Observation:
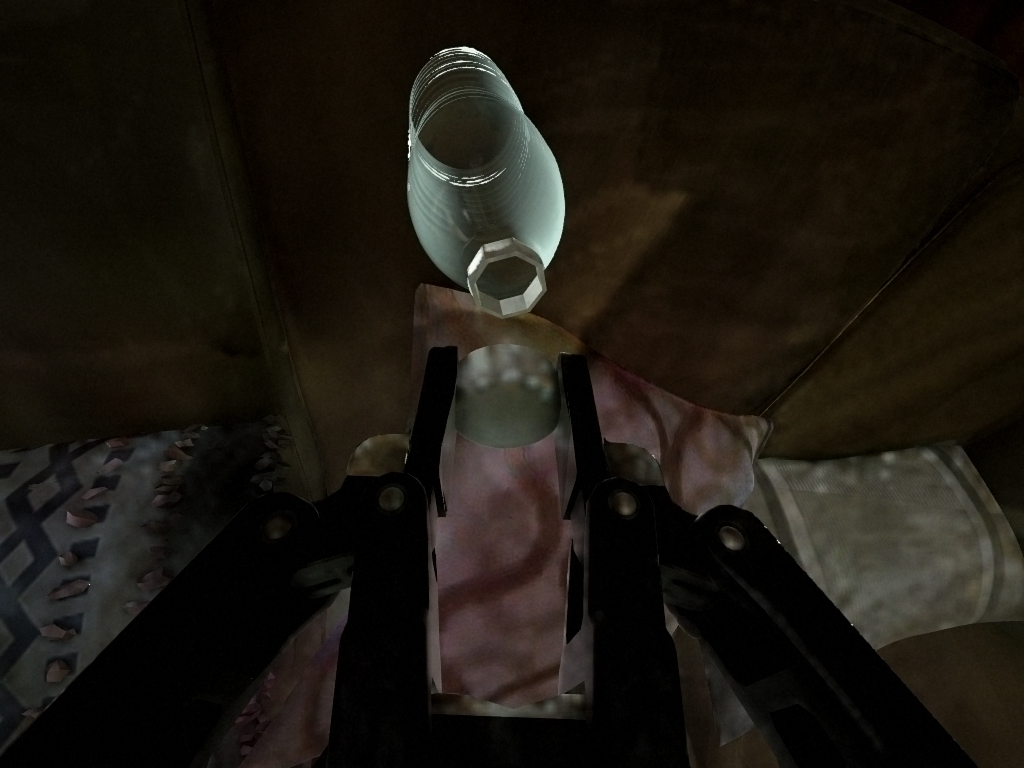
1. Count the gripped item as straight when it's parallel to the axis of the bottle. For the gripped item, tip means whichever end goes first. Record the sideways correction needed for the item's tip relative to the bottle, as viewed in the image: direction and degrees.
Left, 7°

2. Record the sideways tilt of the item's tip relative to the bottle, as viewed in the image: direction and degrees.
Right, 7°

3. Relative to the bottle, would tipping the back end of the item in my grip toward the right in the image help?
Yes

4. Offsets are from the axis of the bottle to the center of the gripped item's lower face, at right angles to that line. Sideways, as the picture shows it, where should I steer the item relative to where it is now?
Further right

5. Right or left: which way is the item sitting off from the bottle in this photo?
left

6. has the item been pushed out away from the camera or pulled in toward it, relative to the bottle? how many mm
pushed out away from the camera, 7.8 mm

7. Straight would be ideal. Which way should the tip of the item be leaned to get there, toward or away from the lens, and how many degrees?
Toward the lens, 2°

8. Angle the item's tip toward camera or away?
toward

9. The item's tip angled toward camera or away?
away
